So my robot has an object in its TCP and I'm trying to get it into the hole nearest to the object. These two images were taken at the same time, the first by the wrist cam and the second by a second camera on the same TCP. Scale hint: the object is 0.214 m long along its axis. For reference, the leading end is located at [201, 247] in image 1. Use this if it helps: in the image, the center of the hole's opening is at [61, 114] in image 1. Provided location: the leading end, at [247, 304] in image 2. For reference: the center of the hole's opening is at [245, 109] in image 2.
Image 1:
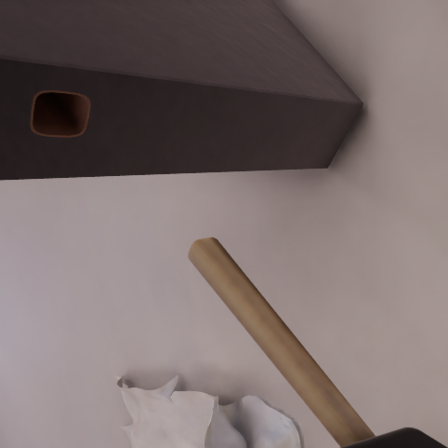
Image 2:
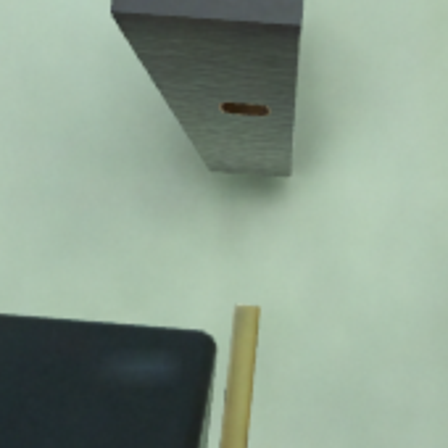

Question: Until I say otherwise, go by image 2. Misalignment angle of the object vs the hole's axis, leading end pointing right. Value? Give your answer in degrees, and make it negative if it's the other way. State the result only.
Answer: 1

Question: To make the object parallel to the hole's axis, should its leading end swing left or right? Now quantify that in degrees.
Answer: 1 degree left

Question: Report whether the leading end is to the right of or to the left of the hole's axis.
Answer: right

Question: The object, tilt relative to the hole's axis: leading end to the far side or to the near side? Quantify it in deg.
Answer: 1 degree to the near side

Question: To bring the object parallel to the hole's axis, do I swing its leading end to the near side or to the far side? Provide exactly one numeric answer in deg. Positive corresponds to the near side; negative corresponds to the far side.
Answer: -1

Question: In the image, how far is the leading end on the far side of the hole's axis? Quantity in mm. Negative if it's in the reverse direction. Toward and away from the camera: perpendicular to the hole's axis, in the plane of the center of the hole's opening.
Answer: 2.9

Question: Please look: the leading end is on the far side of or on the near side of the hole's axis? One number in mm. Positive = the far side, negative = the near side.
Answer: 2.9

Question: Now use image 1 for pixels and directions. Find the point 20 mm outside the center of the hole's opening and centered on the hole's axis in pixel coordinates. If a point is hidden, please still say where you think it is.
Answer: [135, 209]

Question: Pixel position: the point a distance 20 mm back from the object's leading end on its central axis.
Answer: [283, 349]

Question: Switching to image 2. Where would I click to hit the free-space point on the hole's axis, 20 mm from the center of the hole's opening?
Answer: [234, 233]

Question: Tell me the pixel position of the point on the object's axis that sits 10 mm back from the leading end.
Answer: [241, 368]

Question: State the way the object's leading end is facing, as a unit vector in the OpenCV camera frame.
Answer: [0.09, -0.99, 0.12]

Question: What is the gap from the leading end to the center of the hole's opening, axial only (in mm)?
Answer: 30.9

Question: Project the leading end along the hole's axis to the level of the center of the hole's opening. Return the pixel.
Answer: [262, 115]

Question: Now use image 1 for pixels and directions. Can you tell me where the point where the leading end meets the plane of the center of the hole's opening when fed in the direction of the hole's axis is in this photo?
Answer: [84, 101]

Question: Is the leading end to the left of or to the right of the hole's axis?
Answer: right

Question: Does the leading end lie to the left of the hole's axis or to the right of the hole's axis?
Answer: right
